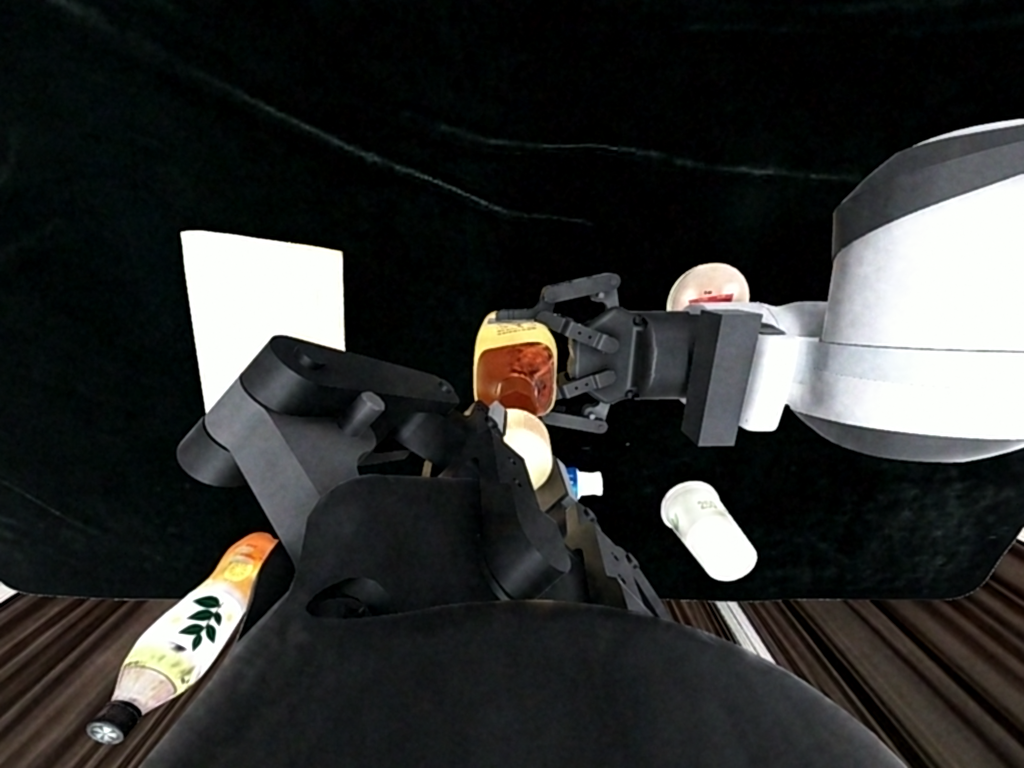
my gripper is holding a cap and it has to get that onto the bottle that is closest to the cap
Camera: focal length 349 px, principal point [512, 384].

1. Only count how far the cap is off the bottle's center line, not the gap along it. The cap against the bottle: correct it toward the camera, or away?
toward the camera
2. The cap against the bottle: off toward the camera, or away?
away
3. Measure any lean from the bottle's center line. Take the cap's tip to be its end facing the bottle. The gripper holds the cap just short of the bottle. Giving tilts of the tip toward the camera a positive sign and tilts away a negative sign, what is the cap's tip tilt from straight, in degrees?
-7°
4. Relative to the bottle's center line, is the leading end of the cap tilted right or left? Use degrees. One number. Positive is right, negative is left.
1
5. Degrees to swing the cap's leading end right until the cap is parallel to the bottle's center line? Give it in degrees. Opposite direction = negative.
-1
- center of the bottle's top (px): [515, 409]
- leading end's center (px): [515, 439]
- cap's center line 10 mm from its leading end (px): [515, 447]
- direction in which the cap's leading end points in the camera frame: [0.02, -0.21, 0.98]
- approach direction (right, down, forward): [0.00, -0.32, 0.95]
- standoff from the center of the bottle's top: 27 mm
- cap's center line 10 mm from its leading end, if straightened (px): [515, 450]
